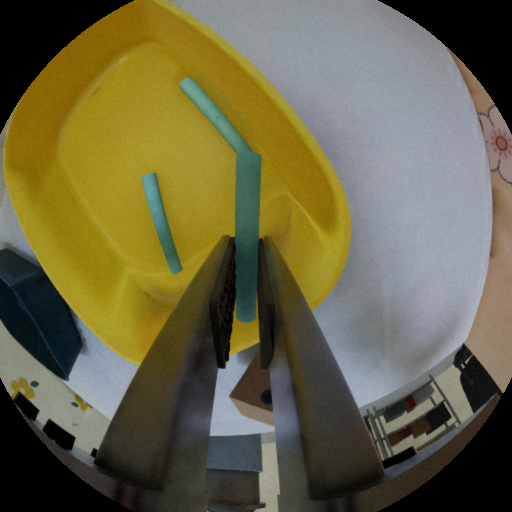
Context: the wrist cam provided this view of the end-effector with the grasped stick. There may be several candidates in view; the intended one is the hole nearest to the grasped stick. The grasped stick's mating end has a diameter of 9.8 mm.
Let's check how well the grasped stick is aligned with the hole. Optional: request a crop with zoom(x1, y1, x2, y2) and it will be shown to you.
zoom(90, 200, 330, 440)
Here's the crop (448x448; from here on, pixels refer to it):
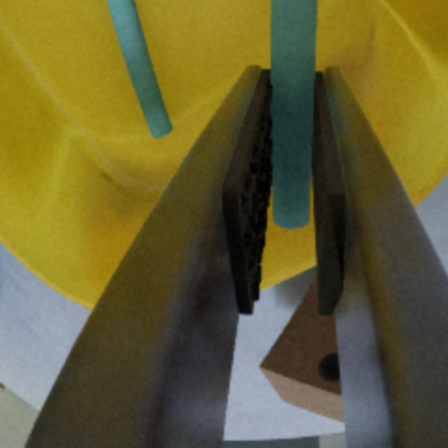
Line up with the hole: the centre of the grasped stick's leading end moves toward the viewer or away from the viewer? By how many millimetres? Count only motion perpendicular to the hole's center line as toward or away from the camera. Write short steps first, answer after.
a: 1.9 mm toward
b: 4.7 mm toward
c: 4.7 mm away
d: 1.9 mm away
Leading end at [291, 220], hole at [335, 367]
Gap along the axis ≈ 72.3 mm
Pushed straight in, it lands at [334, 356]
Its miss has a component of 10.1 px away from the viewer
Scale that way ≈ 2.17 px/mm
Offset = 10.1 / 2.17 = 4.7 mm
So: b
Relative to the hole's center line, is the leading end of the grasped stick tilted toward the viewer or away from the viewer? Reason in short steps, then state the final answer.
If it were straight, the grasped stick would be seen about 52° from end-on
It's seen about 61° from end-on
Its tail end leans 61 - 52 = 9° away from the viewer, so its leading end points toward the viewer
So: Toward
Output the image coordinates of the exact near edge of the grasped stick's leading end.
[294, 229]
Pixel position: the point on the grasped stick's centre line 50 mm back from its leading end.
[293, 14]
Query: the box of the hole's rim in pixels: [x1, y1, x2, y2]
[321, 355, 349, 379]
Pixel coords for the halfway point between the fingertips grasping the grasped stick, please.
[292, 116]
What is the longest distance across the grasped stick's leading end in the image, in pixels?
37 px
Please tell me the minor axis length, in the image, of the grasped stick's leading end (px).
17 px
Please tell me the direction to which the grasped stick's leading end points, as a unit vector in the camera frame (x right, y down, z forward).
[-0.02, 0.98, 0.18]
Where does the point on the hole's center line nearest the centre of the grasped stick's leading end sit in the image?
[290, 233]
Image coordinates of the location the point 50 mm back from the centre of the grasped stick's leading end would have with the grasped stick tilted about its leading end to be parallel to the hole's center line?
[237, 22]
